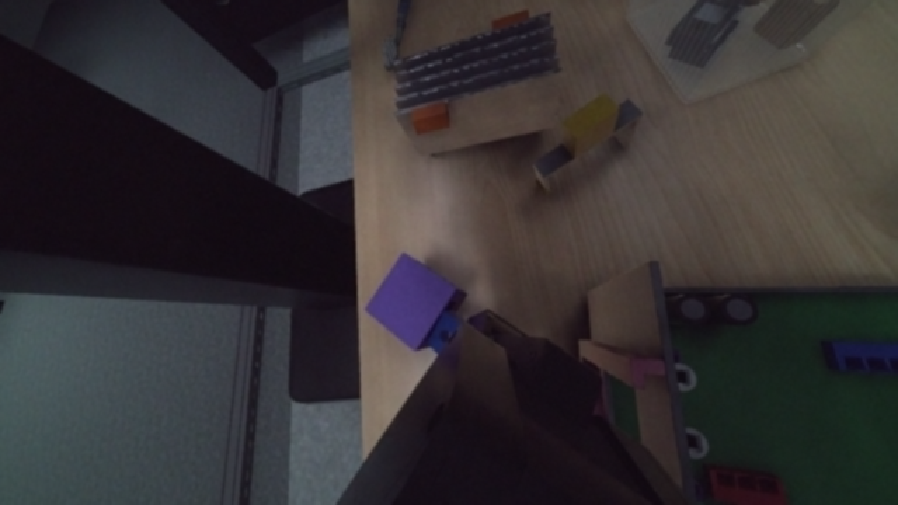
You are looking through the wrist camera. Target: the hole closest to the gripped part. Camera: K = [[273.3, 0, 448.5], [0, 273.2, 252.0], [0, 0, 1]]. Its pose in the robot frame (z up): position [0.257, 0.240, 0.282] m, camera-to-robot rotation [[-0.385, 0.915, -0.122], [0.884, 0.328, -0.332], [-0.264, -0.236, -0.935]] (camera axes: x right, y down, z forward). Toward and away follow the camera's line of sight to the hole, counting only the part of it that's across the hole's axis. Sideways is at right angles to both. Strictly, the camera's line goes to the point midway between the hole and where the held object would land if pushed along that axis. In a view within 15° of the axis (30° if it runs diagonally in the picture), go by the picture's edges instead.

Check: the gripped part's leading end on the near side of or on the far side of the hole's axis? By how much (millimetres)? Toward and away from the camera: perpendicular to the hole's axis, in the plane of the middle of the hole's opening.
Can't tell exactly from this view: somewhere between 11.0 mm to the near side and 6.0 mm to the far side. I'd look again from closer, or from another side.

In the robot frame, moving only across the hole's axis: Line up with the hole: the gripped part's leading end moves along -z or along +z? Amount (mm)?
Can't tell exactly from this view: somewhere between 8.0 mm -z and 6.0 mm +z. A closer look or another angle would help.

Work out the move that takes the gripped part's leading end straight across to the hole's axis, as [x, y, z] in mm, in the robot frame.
[-3.5, 0.7, -0.7]

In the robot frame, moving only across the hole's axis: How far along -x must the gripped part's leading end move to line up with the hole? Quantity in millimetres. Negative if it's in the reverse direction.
3.5

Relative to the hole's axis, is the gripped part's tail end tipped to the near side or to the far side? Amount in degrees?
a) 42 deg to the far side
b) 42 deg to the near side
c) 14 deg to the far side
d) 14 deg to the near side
d

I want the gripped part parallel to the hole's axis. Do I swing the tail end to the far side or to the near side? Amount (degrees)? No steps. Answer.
14 deg to the far side

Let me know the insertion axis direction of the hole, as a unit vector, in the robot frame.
[-0.19, -0.98, 0.00]

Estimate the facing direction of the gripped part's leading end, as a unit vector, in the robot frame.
[-0.20, -0.95, -0.25]

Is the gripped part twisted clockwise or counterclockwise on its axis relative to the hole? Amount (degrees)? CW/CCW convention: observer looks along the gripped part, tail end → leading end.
14 deg counterclockwise

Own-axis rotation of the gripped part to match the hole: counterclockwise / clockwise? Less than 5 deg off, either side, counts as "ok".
Clockwise

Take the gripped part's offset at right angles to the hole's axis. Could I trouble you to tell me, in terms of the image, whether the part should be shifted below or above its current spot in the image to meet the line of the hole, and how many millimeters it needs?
Above, 3.7 mm

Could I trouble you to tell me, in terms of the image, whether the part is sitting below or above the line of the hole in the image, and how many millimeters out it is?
Below, 3.7 mm

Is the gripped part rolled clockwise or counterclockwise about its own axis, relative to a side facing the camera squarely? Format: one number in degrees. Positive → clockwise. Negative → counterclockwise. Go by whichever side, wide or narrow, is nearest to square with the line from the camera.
-26

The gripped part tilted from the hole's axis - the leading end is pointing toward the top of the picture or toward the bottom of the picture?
Up

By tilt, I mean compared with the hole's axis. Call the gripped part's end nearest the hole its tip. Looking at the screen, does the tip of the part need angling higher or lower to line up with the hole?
Lower
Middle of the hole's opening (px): (441, 320)
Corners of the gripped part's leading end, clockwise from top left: (443, 310), (453, 310), (436, 342), (426, 344)
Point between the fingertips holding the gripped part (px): (469, 356)
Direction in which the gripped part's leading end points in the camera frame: [-0.69, -0.44, 0.57]
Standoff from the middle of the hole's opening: 2.0 mm
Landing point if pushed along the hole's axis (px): (437, 325)
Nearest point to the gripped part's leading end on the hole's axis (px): (443, 322)
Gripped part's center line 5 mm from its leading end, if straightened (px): (446, 331)
